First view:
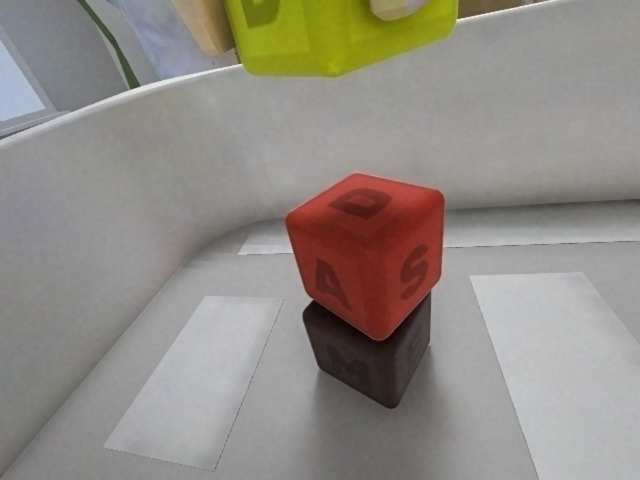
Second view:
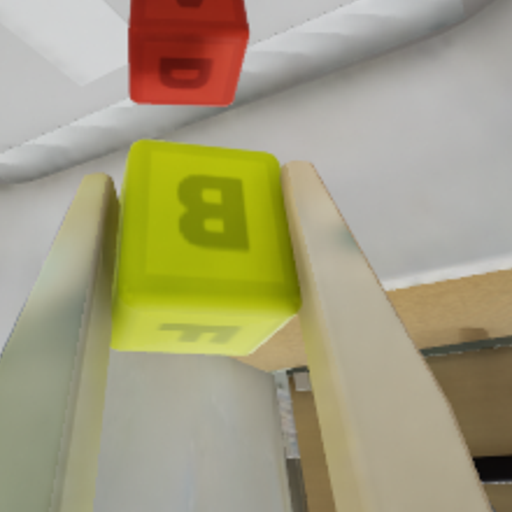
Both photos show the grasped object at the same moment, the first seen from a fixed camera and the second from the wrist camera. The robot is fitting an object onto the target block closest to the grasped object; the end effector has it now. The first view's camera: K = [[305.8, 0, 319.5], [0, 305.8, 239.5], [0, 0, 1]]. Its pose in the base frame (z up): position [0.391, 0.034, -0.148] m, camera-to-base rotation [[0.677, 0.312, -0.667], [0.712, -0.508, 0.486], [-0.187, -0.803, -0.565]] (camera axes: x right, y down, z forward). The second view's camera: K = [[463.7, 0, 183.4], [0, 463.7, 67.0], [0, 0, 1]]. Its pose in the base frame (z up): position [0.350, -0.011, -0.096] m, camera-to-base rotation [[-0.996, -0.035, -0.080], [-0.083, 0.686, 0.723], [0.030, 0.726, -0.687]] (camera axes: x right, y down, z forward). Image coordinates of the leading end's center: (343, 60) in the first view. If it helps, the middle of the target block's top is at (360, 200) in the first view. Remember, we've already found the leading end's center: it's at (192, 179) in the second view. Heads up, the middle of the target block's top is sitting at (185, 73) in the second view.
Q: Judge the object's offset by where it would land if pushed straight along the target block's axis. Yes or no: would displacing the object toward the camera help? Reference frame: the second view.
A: Yes
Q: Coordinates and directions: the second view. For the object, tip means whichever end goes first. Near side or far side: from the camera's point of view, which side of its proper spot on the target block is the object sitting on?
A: Far side
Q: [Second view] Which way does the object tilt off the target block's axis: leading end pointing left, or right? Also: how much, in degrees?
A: right, 1°
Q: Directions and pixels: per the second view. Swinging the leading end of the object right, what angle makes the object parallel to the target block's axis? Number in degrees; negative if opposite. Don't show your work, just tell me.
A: -1
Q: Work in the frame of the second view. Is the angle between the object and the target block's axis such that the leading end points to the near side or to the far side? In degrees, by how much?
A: far side, 1°
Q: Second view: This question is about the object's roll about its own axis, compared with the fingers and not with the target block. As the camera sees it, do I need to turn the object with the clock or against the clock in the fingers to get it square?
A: against
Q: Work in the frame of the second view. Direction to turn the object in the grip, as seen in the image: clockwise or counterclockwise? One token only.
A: counterclockwise
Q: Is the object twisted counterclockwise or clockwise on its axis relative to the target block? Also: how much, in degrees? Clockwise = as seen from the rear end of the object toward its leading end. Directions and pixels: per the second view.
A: clockwise, 6°
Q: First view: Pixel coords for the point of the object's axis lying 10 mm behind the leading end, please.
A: (336, 3)
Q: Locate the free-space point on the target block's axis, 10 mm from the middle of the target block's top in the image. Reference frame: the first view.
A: (356, 167)
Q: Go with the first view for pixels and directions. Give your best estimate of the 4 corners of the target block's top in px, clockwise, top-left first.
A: (282, 213), (355, 169), (445, 187), (369, 250)
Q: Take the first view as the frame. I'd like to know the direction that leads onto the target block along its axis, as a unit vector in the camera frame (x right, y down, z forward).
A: [0.19, 0.80, 0.57]
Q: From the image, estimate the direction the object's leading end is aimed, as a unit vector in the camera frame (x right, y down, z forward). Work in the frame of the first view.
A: [0.18, 0.79, 0.59]
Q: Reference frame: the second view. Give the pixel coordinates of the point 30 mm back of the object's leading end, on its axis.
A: (195, 310)
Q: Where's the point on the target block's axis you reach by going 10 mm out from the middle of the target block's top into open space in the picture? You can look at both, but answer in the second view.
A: (187, 100)
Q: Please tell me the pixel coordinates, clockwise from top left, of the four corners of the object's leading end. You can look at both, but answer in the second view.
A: (133, 132), (278, 148), (238, 215), (119, 205)
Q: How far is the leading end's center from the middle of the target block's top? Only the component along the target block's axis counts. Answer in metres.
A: 0.035 m
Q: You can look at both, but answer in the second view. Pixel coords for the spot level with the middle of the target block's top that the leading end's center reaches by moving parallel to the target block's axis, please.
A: (187, 75)
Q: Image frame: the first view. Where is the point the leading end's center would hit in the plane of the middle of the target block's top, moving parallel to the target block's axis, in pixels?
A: (361, 199)
